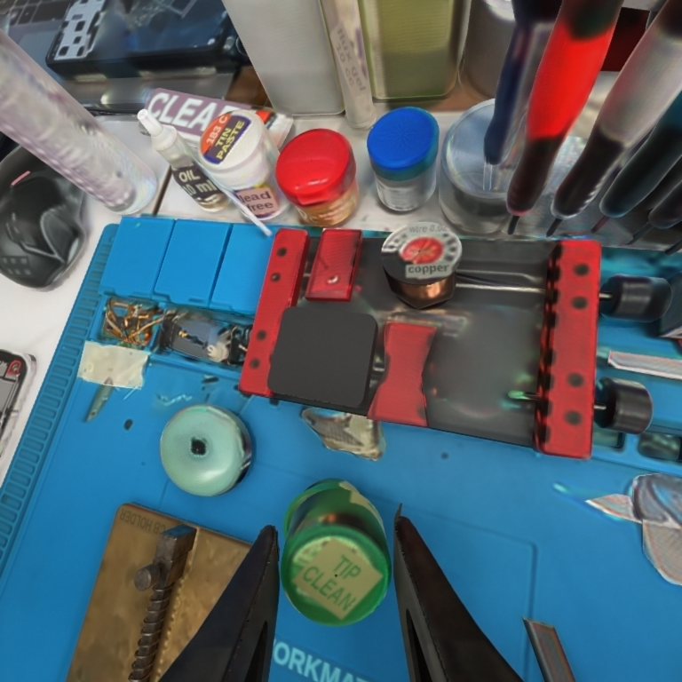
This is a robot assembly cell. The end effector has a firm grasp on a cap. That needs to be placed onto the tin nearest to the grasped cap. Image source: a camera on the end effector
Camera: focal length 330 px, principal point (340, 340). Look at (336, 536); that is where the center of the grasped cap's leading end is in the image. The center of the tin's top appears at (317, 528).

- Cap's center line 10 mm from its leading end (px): (336, 557)
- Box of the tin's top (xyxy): [283, 488, 353, 571]
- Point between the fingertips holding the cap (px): (336, 535)
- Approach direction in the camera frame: [0.24, 0.24, 0.94]
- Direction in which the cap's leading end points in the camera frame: [-0.01, -0.01, 1.00]
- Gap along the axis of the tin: 14.3 mm
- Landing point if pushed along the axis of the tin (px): (347, 523)

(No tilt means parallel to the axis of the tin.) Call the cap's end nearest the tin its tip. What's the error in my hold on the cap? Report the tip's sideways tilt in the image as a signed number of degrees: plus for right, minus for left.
-14°

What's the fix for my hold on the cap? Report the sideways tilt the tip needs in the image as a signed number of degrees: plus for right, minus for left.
14°

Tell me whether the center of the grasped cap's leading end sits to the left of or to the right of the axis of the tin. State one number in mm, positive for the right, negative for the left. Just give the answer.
10.9

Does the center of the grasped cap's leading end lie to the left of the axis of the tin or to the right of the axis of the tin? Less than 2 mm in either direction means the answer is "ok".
Right

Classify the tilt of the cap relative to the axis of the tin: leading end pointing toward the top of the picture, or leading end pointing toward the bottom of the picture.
Up

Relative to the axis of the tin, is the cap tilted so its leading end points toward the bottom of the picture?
No

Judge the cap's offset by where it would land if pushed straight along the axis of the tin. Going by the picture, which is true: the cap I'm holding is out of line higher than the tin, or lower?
higher

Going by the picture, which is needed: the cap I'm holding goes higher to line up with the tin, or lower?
lower
